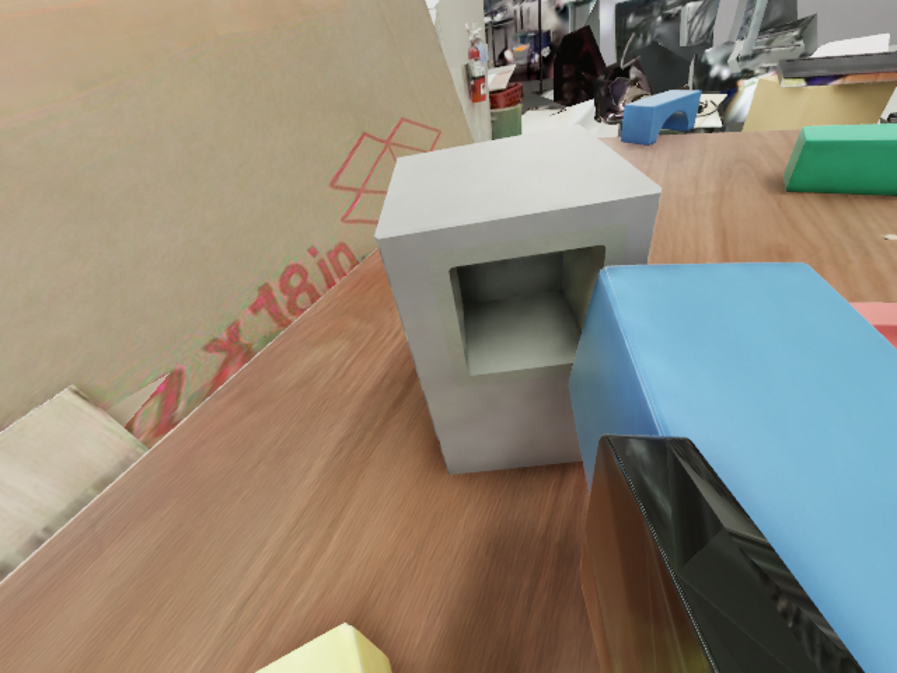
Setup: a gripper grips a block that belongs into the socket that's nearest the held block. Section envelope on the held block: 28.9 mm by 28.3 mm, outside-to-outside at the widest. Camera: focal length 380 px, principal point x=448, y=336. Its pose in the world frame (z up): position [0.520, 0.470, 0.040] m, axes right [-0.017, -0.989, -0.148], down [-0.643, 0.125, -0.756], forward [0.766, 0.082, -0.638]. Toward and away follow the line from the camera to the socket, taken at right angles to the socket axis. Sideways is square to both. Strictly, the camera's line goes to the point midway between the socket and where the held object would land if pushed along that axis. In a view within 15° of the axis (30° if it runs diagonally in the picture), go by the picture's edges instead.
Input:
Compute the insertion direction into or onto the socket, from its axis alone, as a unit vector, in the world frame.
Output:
[1.00, 0.00, 0.00]
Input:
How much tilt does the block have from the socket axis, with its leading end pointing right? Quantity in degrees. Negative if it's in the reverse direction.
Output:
+7
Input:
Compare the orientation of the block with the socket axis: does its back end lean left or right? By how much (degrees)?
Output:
7 deg left
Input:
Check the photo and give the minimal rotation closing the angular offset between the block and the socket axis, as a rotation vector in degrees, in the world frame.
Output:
[0, 6, 5]
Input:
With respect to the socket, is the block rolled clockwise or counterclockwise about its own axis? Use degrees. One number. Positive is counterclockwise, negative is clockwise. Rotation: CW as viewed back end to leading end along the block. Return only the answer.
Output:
-6
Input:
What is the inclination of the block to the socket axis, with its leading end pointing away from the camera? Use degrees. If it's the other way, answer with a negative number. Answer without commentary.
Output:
-3
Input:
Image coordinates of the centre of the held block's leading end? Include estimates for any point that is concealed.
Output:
x=665, y=331
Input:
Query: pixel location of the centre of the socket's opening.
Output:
x=528, y=318
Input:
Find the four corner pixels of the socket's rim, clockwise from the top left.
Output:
x=448, y=268, x=606, y=243, x=593, y=360, x=468, y=376
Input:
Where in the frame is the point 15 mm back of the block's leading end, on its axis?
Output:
x=702, y=408
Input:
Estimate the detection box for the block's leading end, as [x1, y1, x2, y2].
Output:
[565, 258, 809, 383]
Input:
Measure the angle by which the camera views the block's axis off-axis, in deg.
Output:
51
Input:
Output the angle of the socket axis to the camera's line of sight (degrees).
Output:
39
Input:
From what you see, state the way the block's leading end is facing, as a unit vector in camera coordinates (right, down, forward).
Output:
[0.05, -0.72, 0.69]
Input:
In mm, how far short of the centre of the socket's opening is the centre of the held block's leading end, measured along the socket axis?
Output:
15.4 mm
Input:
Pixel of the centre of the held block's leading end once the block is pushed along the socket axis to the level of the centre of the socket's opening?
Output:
x=630, y=282
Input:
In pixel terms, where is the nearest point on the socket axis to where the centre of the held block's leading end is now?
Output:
x=543, y=370
